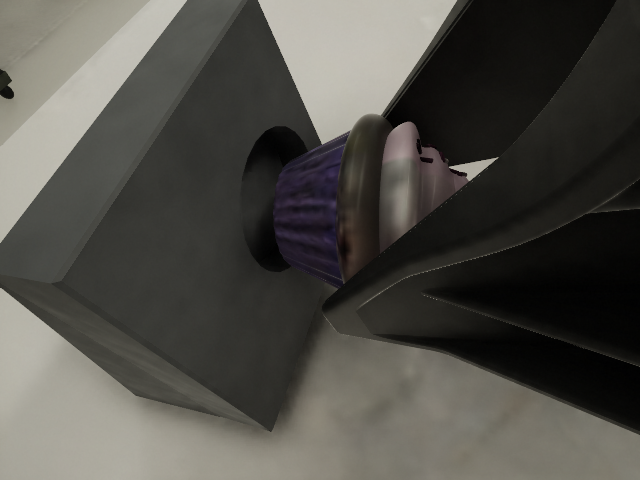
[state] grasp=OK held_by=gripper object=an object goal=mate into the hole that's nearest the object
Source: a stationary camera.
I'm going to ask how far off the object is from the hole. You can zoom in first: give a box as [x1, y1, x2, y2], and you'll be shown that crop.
[170, 80, 470, 380]
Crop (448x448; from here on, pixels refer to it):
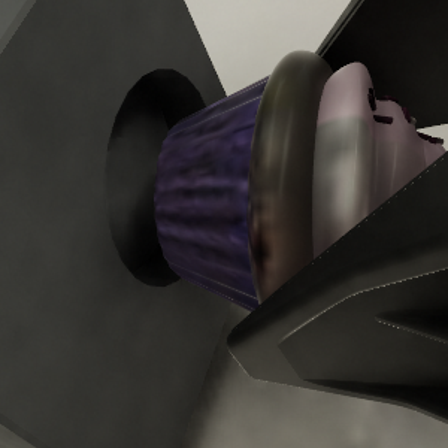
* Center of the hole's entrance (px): (168,179)
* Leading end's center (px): (180,199)
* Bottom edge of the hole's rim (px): (163,287)
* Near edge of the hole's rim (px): (104,174)
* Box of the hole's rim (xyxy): [104, 68, 218, 287]
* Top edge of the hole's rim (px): (174,69)
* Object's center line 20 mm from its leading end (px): (283,199)
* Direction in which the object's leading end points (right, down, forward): [-0.96, -0.01, 0.29]
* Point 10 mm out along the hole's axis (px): (215,181)
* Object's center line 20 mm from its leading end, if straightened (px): (277,205)
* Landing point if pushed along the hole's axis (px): (169,199)

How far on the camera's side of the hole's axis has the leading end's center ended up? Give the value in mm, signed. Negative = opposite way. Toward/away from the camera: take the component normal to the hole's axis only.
-1

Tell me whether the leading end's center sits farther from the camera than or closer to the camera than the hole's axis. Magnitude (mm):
1 mm farther

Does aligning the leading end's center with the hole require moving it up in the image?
Yes

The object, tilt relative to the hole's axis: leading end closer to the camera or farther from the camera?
Closer

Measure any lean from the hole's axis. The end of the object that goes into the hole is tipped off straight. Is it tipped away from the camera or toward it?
toward

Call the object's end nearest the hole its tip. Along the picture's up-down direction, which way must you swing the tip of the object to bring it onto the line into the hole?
Upward

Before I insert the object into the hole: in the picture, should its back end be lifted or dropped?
Dropped
